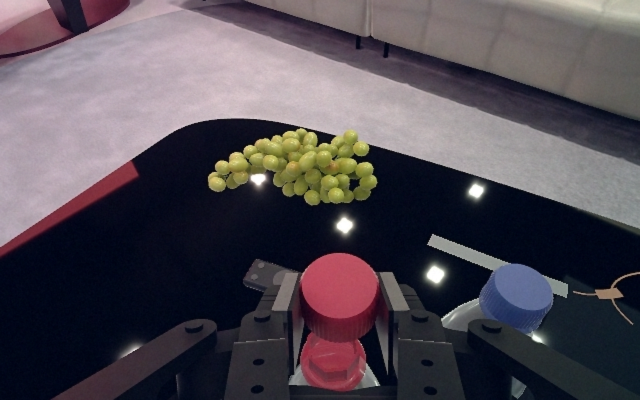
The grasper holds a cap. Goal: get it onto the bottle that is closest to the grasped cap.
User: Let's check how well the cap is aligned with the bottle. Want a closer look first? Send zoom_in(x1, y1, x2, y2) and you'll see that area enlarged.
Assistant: zoom_in(270, 230, 440, 400)
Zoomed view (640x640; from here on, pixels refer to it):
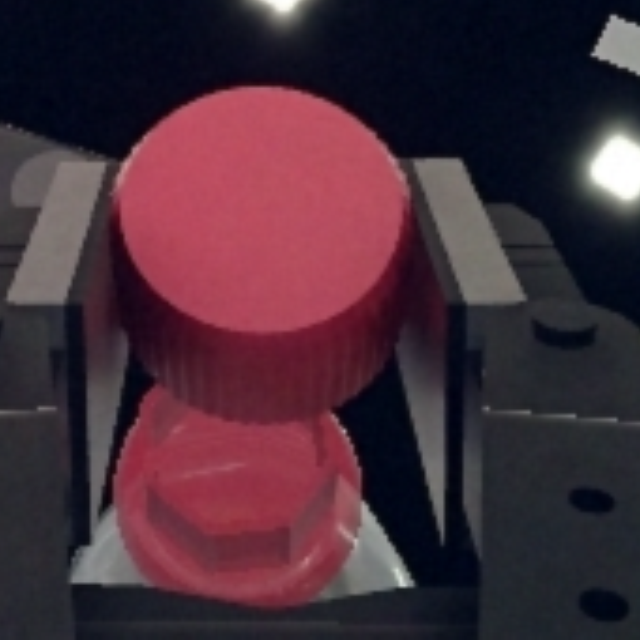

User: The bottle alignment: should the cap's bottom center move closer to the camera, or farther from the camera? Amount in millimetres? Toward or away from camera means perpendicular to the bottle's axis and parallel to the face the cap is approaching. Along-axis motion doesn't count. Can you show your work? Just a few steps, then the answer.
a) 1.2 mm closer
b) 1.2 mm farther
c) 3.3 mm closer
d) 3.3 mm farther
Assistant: Bottom at (261, 283), bottle at (237, 432)
Gap along the axis ≈ 33.9 mm
Pushed straight on, it lands at (259, 423)
Its miss has a component of 9.5 px farther from the camera
Scale that way ≈ 8.08 px/mm
Offset = 9.5 / 8.08 = 1.2 mm
Answer: a

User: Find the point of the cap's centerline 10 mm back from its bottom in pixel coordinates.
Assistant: (260, 233)

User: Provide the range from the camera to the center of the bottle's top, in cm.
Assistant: 18.5 cm

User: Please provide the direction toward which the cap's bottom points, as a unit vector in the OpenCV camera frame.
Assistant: [0.04, 0.69, 0.72]

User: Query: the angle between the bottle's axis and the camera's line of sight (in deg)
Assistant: 24

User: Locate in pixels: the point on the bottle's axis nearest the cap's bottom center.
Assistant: (235, 293)

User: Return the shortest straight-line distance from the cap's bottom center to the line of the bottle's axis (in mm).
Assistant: 2.9
